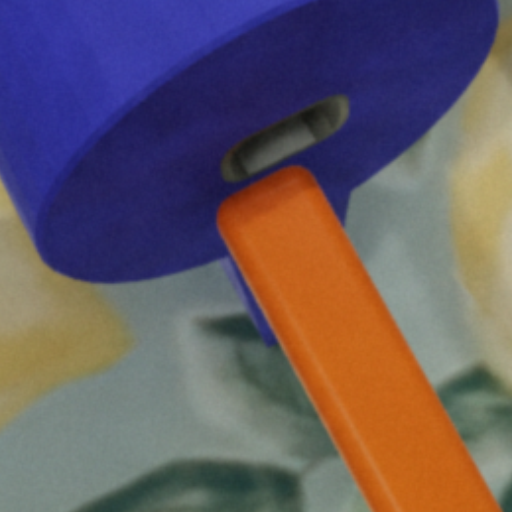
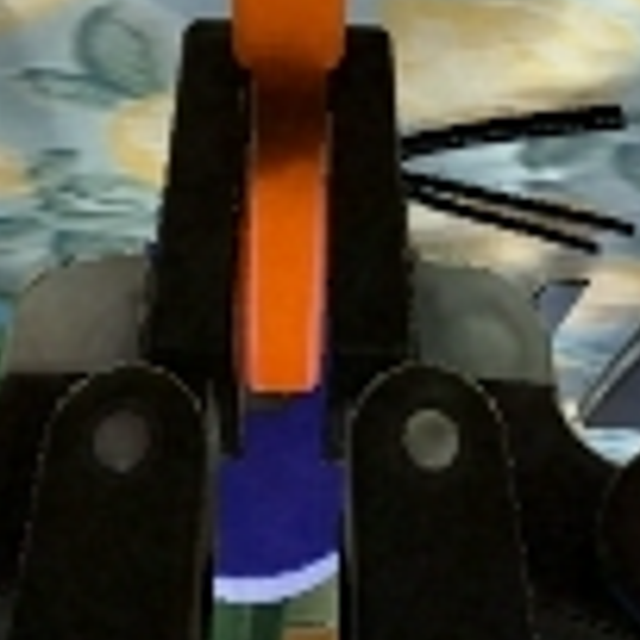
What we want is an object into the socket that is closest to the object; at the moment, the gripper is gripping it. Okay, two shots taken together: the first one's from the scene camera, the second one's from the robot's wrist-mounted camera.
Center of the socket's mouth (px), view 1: (286,138)
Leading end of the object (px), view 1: (256,184)
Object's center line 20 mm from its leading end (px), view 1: (349,353)
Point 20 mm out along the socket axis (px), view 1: (381,296)
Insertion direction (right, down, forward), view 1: [-0.53, -0.78, 0.33]
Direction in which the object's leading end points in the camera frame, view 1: [-0.51, -0.84, 0.18]
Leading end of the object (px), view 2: (282,373)
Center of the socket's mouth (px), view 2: (249,378)
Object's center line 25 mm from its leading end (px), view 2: (284,303)
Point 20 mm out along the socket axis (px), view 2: (246,347)
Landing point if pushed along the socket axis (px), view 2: (282,377)
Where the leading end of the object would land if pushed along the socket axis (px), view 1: (242,161)
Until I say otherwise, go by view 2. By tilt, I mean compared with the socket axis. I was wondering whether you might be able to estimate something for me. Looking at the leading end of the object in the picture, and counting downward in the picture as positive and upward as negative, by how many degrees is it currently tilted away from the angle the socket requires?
+9°
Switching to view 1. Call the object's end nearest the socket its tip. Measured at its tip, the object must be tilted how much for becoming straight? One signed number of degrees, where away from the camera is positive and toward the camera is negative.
+9°
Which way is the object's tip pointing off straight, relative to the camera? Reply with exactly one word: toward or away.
toward
